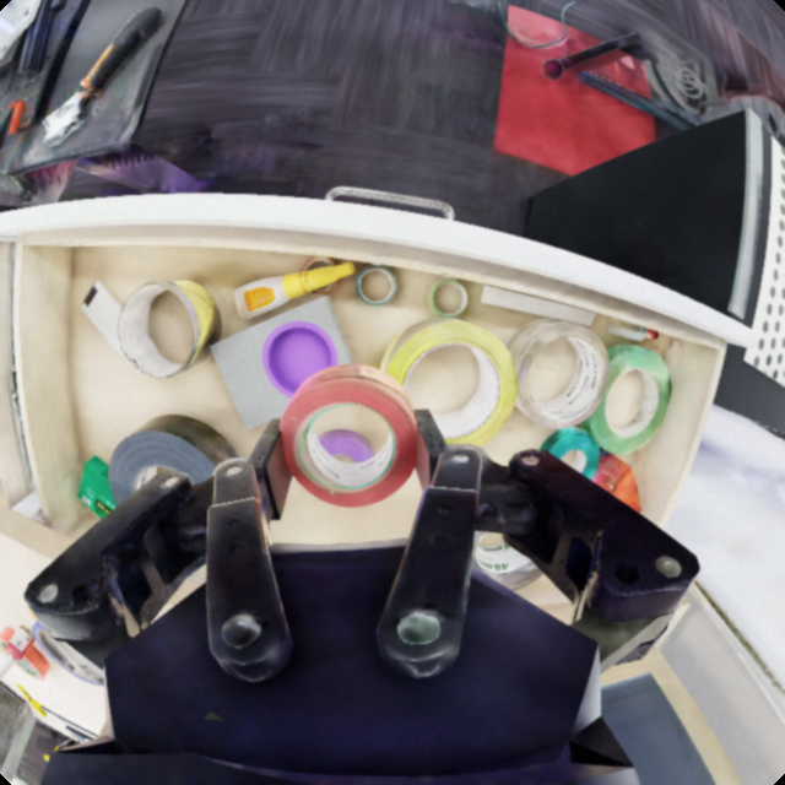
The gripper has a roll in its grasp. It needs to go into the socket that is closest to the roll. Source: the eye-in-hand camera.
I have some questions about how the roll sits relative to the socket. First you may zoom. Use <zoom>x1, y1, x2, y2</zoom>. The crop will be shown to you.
<zoom>210, 270, 490, 550</zoom>
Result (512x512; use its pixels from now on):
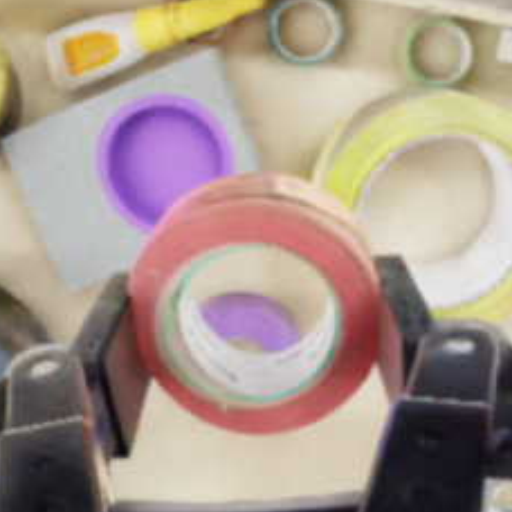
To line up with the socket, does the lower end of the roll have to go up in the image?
no
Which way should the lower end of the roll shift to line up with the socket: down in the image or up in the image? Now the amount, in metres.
down, 0.0057 m
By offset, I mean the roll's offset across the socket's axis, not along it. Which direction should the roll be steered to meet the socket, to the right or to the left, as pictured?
It should be steered to the left.
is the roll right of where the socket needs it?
yes
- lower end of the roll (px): (259, 289)
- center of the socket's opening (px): (163, 167)
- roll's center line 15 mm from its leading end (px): (258, 322)
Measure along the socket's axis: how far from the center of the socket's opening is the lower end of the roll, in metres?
Hard to tell at this size: roughly 0.1610 to 0.1930 m. A closer look would help.
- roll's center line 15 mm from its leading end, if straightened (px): (256, 317)
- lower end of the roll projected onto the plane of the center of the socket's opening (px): (276, 152)
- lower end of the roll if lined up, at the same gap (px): (36, 313)
